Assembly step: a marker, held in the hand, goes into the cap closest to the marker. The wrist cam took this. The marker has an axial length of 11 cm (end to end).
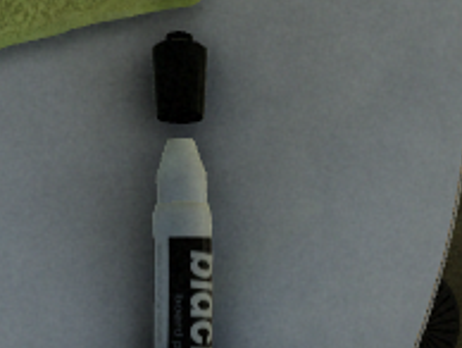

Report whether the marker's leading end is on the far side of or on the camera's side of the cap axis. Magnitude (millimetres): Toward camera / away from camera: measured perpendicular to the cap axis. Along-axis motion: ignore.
Can't tell exactly from this view: somewhere between 15.0 mm to the camera's side and 3.0 mm to the camera's side. I'd look again from closer, or from another side.

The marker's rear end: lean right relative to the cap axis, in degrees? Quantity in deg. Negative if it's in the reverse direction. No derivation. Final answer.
2
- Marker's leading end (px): (180, 141)
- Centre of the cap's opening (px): (180, 116)
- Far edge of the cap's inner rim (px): (180, 123)
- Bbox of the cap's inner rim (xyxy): [156, 110, 203, 122]
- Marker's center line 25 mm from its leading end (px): (182, 225)
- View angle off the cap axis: 74 deg
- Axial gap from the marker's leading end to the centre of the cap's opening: 9.8 mm
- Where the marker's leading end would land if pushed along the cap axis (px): (180, 109)
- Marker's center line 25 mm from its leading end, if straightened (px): (179, 225)
